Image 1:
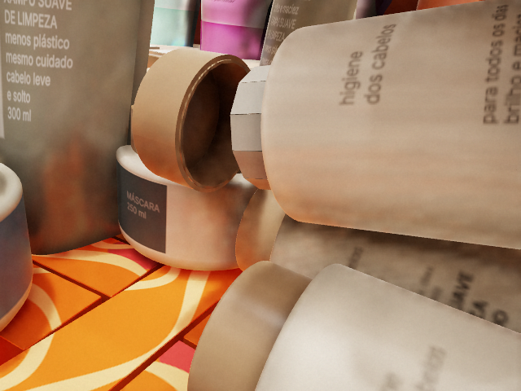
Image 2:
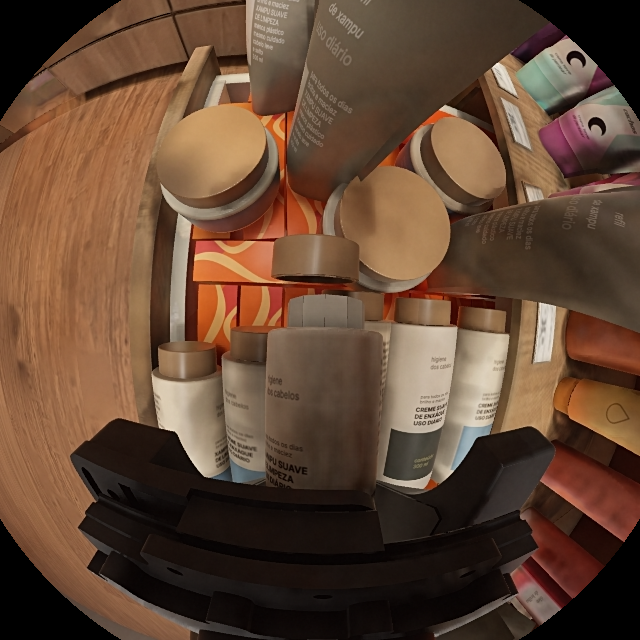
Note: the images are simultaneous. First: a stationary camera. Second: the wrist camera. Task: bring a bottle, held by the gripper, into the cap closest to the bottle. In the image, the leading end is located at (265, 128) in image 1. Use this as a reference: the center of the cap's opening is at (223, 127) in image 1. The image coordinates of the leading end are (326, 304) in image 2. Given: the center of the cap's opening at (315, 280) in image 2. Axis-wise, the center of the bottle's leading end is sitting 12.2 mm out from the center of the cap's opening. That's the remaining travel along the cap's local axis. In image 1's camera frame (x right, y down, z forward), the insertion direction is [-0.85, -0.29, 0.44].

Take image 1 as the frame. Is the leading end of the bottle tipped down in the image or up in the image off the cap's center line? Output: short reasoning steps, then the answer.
Leading end at (265, 128)
50 mm back along its center line: (425, 127)
If it were straight, that would be at (420, 167)
The difference has a component of 39.4 px up in the image
At about 3.77 px/mm, that's 39.4 / 3.77 = 10.5 mm
Its back end leans asin(10.5 / 50) = 12° that way, so its leading end points down in the image
Final answer: Down
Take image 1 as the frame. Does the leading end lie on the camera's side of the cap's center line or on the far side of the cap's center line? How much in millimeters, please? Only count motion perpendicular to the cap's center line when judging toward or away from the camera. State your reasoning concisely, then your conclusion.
Image 1: leading end at (265, 128), cap at (223, 127)
Image 2: leading end at (326, 304), cap at (315, 280)
Let g be the gap along the axis, d the offset away from image 1's camera, and s the offset downward in image 1
s ≈ -2.8 mm
In image 1 it looks 13.3 mm out along the axis: 0.83 g + 0.55 d + 0.01 s = 13.3
In image 2 it looks 6.4 mm across the axis (right is positive): 0.93 d - 0.37 s = 6.4
Solving: g = 12.2 mm, d = 5.8 mm
Final answer: Far side, 5.8 mm
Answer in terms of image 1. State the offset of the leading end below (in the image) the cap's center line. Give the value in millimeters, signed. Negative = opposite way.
-2.8
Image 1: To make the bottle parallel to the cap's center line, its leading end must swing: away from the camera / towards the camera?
Towards
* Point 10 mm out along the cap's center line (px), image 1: (249, 133)
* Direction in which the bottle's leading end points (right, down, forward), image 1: [-0.85, -0.08, 0.52]
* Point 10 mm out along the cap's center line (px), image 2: (314, 299)
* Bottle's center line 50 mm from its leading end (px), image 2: (323, 401)
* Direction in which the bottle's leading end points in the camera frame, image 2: [0.03, -0.99, 0.16]
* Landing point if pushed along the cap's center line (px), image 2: (327, 280)
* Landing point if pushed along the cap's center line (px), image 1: (234, 121)
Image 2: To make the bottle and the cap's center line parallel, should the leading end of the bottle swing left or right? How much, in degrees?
Right, 1°
